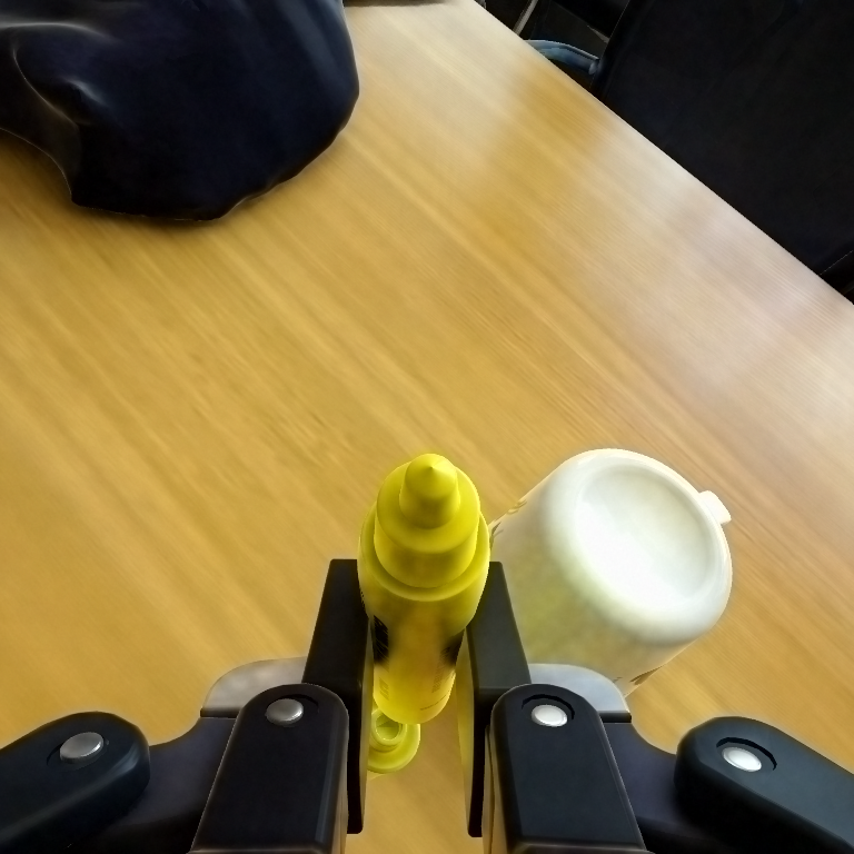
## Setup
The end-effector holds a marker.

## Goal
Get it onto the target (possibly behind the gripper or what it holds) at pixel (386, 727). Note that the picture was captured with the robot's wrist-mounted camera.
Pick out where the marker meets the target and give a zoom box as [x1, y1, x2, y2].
[310, 610, 490, 790]
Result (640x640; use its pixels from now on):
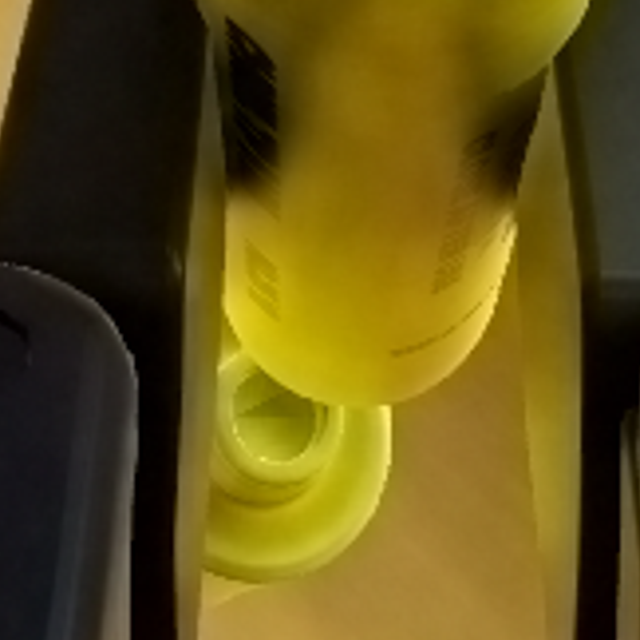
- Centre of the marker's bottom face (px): [358, 259]
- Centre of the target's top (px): [272, 417]
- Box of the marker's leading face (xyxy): [217, 116, 498, 410]
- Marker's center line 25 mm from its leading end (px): [367, 172]
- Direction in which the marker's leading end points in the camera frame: [-0.04, 0.50, 0.87]
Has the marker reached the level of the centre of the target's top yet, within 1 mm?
No
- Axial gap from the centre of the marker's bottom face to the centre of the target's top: 10.4 mm
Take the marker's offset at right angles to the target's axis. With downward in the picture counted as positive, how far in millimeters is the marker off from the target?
-7.6 mm
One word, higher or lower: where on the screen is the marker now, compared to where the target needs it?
higher
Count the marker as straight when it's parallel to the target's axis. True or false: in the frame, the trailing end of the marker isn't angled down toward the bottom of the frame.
False
